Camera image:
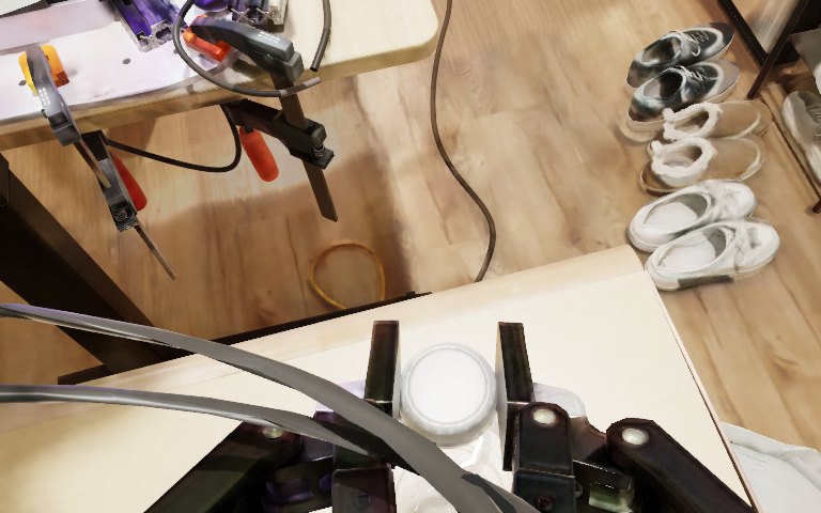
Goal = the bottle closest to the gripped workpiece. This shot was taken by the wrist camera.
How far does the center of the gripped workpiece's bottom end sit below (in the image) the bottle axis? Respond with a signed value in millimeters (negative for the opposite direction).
4.0
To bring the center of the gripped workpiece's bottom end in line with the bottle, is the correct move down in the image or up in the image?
up
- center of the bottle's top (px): (448, 437)
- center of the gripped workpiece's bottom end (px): (446, 397)
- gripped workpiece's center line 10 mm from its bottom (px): (447, 387)
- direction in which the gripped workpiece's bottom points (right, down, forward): [0.03, 0.45, 0.89]
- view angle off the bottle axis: 14 deg
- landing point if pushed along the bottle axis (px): (447, 448)
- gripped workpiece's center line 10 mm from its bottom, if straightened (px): (446, 386)
